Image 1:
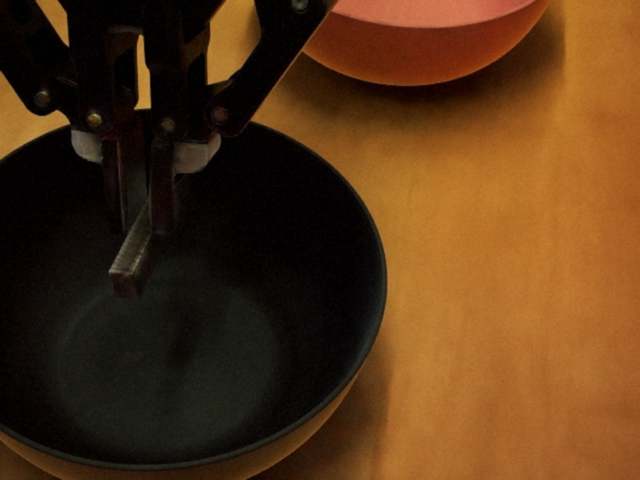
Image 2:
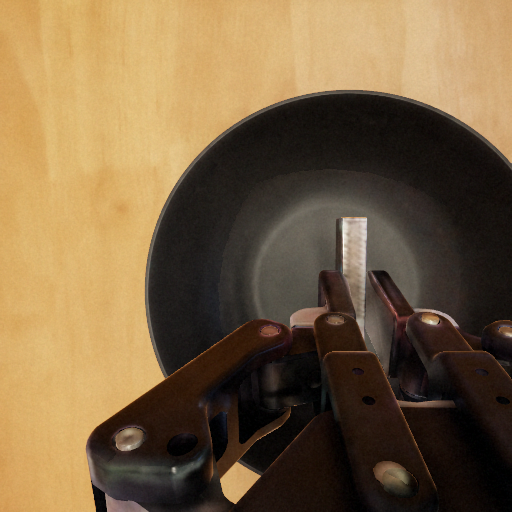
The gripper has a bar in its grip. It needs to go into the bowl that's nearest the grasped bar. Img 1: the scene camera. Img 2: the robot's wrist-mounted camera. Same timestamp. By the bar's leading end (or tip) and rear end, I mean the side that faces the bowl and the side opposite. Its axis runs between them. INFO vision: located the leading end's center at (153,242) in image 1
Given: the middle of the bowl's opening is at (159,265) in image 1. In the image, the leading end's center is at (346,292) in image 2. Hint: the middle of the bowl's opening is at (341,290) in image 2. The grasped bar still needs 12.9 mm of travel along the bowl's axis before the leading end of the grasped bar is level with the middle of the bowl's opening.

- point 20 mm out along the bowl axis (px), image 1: (156,230)
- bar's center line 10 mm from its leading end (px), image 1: (149,222)
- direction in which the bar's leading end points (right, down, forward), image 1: [0.05, 0.72, 0.69]
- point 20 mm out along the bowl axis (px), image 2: (344,292)
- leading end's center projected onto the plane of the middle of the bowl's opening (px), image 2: (344,290)
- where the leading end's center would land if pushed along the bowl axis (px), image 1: (156,264)

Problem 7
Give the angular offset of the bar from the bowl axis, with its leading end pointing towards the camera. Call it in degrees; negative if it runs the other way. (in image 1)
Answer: 7

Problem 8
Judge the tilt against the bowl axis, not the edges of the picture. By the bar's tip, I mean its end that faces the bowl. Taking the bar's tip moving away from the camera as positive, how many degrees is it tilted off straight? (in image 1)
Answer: -7°

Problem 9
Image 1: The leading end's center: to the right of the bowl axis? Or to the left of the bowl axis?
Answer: left

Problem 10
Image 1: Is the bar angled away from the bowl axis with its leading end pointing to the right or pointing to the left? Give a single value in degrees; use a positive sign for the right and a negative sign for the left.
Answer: 5

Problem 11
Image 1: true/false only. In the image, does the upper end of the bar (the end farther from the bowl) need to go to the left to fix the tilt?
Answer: false
